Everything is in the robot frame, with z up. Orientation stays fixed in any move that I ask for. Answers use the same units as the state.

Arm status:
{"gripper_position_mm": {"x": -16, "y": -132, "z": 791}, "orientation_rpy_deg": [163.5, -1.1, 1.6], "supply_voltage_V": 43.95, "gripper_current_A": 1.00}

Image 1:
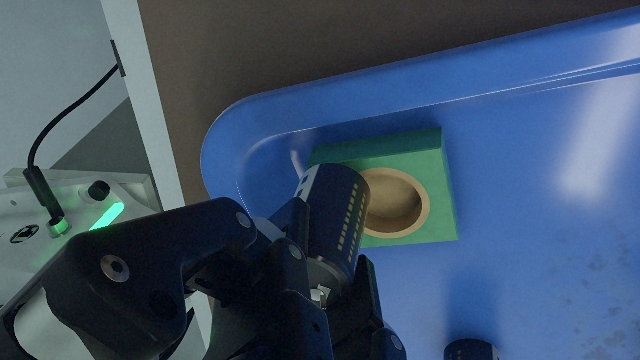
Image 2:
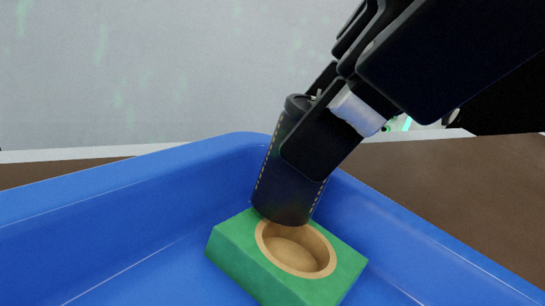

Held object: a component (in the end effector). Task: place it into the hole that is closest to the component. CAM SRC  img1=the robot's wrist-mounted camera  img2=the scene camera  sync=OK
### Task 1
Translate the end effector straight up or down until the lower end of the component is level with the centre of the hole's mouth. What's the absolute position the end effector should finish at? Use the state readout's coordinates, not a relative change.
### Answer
{"x": -16, "y": -132, "z": 788}
